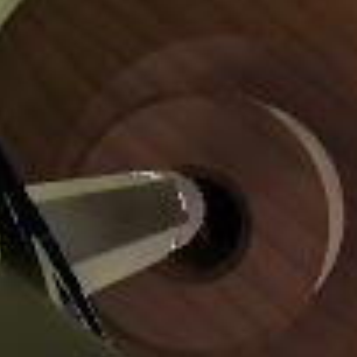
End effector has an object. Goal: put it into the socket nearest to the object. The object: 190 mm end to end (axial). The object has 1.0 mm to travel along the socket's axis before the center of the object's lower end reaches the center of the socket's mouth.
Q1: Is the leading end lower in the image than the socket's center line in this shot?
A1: no
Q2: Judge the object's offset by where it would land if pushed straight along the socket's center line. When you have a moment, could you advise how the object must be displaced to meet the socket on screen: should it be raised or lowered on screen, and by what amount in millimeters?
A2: Lowered, 1.5 mm
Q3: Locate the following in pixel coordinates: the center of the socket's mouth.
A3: (192, 224)
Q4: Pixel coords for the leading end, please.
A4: (170, 208)
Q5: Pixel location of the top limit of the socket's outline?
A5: (192, 170)
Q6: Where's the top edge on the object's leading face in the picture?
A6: (170, 173)
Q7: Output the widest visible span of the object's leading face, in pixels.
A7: 71
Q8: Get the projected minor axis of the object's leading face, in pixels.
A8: 70
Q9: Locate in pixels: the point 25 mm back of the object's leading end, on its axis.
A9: (137, 217)
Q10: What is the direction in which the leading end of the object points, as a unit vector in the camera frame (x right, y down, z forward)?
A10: [0.12, -0.01, 0.99]
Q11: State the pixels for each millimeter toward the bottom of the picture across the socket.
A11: 10.5
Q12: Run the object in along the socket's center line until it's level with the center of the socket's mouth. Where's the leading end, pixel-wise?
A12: (171, 208)
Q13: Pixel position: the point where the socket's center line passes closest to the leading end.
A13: (191, 224)
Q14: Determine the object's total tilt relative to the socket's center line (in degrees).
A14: 0
